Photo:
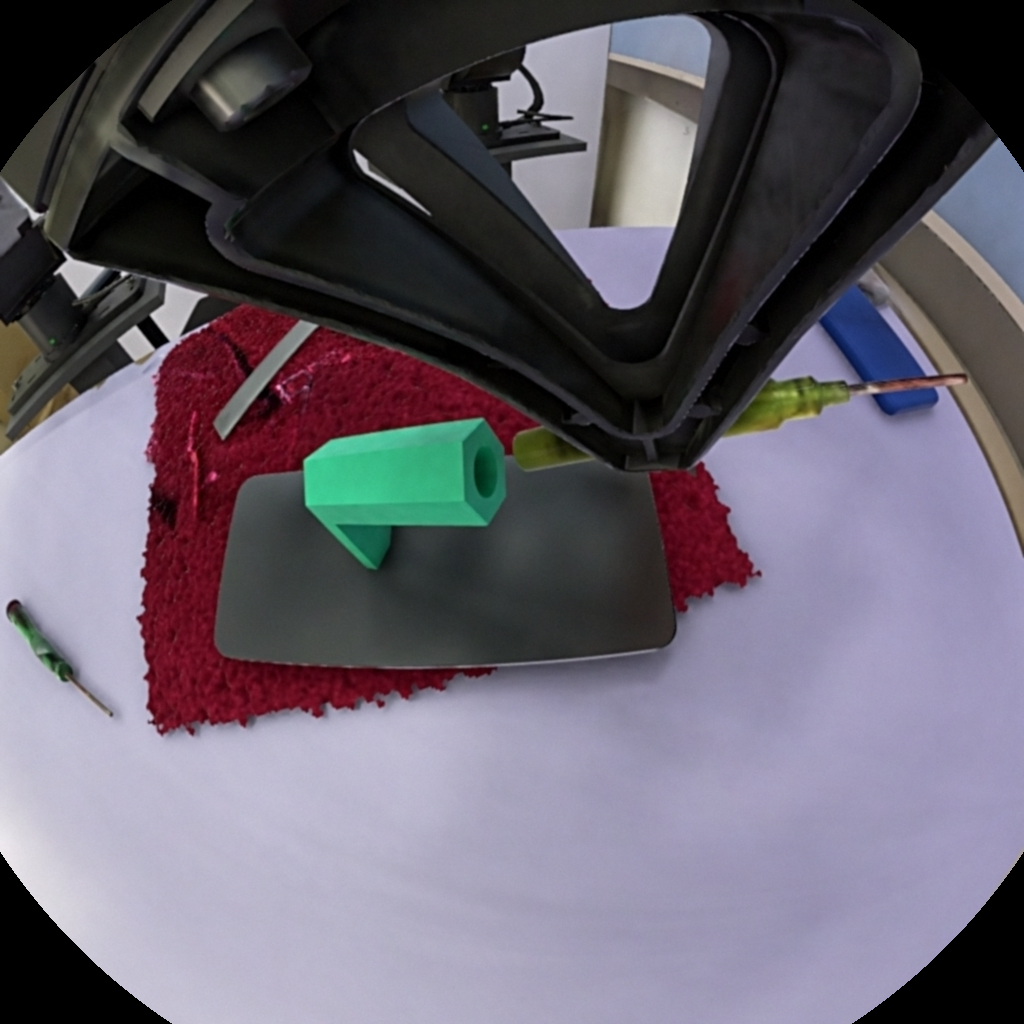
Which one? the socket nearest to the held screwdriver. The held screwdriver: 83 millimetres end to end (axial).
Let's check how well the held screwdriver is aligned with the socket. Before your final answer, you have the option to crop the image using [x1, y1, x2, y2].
[420, 390, 590, 560]
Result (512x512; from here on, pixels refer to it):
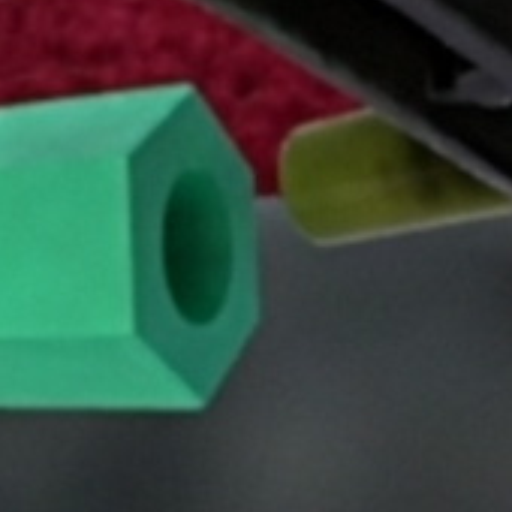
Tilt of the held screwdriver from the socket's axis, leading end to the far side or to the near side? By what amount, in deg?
far side, 12 deg
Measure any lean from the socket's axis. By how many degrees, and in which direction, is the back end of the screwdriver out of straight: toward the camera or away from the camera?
12°, toward the camera
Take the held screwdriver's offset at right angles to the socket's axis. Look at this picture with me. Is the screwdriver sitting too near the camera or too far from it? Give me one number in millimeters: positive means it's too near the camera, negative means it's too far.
-4.7 mm
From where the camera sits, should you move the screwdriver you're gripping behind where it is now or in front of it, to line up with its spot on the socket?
In front
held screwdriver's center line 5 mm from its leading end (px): (376, 171)
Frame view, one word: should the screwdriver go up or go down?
down
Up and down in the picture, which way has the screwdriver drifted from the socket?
Up
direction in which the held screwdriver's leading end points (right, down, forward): [-0.80, 0.11, 0.58]
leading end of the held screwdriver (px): (311, 186)
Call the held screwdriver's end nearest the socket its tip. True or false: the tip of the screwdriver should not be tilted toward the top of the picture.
False
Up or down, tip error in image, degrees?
Down 7°
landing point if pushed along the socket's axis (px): (226, 192)
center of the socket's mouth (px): (198, 245)
